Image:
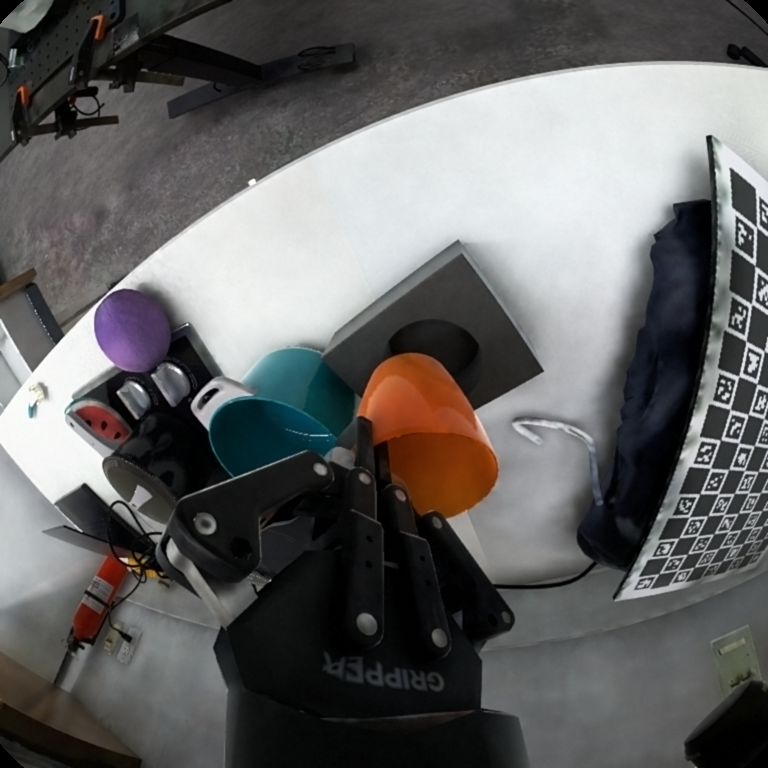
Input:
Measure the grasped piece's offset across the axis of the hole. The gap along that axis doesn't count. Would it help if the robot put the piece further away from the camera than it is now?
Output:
No
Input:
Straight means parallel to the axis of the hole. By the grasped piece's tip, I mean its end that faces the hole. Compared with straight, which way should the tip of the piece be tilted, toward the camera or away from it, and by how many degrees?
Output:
Away from the camera, 3°
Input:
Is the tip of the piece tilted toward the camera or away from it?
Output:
toward
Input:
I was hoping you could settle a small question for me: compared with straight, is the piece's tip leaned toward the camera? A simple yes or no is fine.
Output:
Yes
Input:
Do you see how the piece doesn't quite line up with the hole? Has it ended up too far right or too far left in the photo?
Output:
It's ended up too far left.
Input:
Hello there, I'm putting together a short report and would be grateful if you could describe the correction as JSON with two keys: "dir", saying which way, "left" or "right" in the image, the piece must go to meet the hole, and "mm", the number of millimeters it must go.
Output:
{"dir": "right", "mm": 14}
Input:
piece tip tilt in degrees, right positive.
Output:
-10
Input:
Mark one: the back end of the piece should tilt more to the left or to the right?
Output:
left
